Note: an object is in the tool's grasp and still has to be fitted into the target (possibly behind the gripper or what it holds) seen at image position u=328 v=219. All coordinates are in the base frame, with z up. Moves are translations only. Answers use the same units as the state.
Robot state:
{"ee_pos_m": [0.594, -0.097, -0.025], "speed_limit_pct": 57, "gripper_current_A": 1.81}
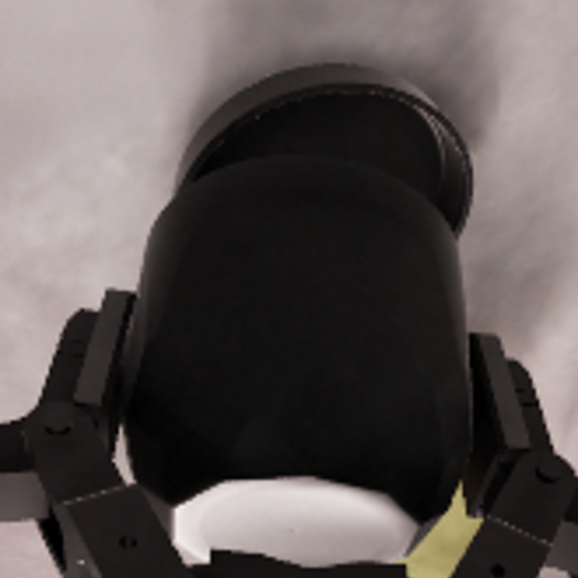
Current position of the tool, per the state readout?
[0.594, -0.097, -0.025]
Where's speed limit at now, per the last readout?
57%
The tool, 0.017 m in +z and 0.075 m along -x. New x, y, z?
[0.519, -0.097, -0.008]
